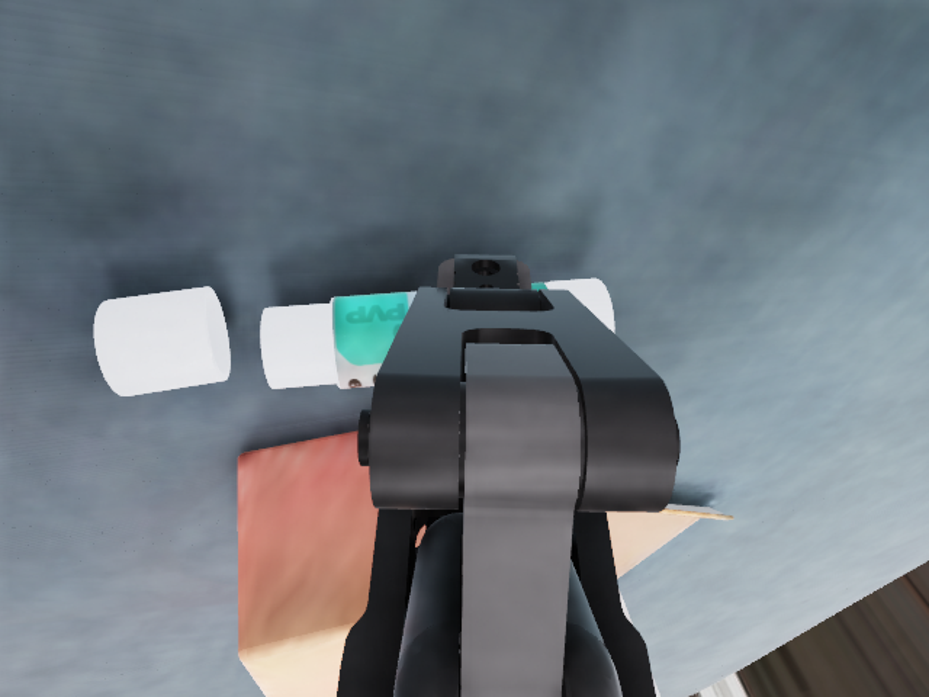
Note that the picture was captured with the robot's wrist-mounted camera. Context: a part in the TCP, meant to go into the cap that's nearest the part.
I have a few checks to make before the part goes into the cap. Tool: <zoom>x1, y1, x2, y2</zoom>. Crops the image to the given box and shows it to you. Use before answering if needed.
<zoom>130, 220, 440, 530</zoom>
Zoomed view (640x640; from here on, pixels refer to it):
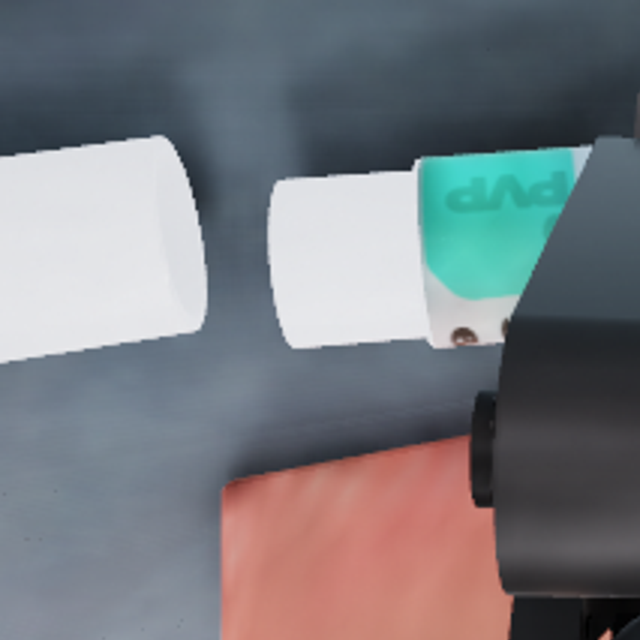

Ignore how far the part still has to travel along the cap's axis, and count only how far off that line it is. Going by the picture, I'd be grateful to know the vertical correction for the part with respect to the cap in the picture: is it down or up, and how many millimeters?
Up, 6 mm

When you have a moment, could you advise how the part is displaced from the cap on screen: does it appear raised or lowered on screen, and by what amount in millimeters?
Lowered, 6 mm

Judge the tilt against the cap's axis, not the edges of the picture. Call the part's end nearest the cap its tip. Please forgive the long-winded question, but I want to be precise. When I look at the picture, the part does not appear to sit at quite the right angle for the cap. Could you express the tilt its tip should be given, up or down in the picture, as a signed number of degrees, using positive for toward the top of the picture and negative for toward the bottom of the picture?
-4.3°

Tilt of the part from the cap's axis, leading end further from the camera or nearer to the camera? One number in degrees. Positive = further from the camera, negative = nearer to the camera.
4.1

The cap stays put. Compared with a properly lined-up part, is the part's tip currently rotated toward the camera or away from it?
The tip is rotated 4.1° away from the camera.

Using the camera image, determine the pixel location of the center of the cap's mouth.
[181, 233]

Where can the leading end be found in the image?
[288, 264]

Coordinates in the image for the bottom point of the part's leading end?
[296, 347]

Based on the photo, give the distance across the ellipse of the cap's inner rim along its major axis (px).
172 px

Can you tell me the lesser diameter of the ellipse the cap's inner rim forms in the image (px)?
36 px

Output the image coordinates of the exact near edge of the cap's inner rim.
[161, 235]

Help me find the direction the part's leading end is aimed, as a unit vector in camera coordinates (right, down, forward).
[-0.99, 0.08, -0.11]

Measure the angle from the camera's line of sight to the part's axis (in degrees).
78.6°
